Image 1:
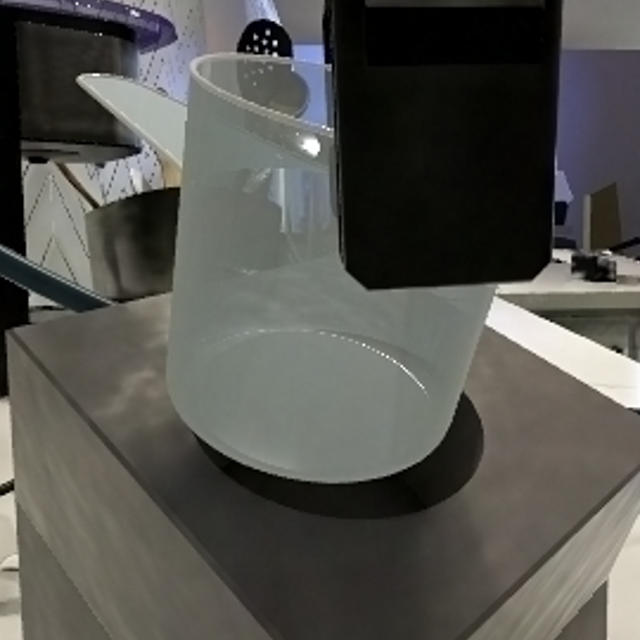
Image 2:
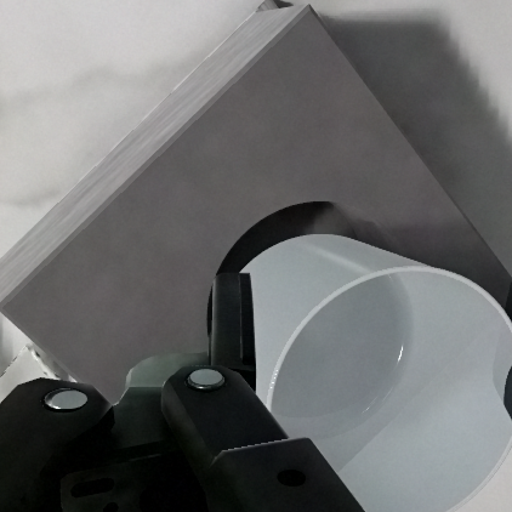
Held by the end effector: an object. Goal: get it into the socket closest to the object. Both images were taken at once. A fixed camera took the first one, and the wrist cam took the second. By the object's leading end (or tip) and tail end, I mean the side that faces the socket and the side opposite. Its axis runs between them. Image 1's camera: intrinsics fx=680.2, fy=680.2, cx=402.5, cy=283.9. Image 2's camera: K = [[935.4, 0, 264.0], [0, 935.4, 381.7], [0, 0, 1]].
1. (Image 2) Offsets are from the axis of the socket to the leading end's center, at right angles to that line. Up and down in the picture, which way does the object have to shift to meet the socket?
Up
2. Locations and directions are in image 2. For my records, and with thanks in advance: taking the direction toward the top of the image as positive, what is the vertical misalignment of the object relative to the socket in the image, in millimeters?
-5.0 mm
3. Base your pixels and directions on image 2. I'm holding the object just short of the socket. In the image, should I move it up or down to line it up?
up
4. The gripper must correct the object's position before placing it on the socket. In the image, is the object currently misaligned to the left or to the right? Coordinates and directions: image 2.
To the left
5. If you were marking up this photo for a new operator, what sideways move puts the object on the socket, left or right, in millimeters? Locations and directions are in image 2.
Right, 1.2 mm
